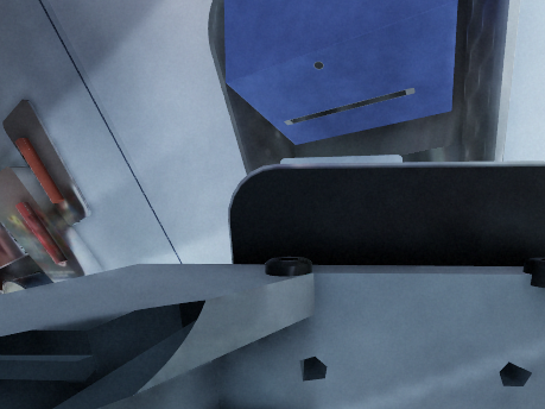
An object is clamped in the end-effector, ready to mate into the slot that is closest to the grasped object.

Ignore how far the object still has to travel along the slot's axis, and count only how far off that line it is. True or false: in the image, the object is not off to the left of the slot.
False
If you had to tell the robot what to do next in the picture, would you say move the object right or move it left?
I'd say move it right.
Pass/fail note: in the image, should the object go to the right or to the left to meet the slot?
To the right
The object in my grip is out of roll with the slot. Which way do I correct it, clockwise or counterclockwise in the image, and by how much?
Counterclockwise, by 19°.
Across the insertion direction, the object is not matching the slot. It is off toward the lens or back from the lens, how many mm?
Toward the lens, 11 mm.
